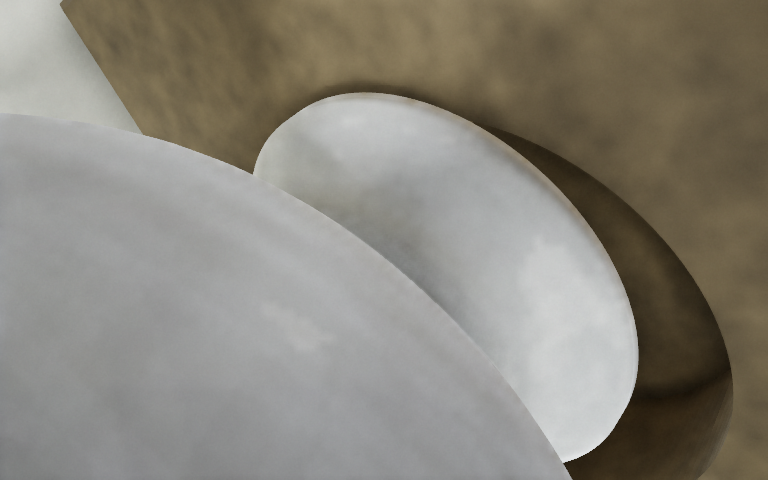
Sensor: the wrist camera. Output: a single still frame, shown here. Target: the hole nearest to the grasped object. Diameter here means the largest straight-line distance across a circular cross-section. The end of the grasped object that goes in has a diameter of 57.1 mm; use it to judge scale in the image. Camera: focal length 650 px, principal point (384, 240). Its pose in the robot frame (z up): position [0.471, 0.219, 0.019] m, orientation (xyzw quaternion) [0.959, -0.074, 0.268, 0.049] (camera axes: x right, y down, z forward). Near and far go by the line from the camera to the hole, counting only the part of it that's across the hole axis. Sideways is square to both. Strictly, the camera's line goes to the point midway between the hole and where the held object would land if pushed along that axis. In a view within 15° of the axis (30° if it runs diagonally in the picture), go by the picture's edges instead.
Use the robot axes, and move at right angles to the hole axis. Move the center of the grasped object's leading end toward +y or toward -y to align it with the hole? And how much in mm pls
12.6 mm -y
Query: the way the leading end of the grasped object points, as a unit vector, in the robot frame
[0.89, 0.39, -0.25]
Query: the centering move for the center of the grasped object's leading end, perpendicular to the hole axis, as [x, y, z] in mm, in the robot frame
[4.0, -12.6, -5.1]
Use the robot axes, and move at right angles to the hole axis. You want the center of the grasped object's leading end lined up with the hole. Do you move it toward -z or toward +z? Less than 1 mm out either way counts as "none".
-z
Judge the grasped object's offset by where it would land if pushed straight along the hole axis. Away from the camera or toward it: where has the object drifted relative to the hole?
Toward it
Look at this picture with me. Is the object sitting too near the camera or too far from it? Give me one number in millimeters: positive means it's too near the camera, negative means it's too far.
+12.0 mm
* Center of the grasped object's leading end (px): (423, 293)
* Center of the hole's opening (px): (476, 332)
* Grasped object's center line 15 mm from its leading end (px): (337, 389)
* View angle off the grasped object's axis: 53.3°
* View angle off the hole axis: 52.9°
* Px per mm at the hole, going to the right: 7.9
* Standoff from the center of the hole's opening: 9.7 mm
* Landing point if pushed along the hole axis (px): (468, 244)
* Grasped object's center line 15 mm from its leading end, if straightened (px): (336, 388)
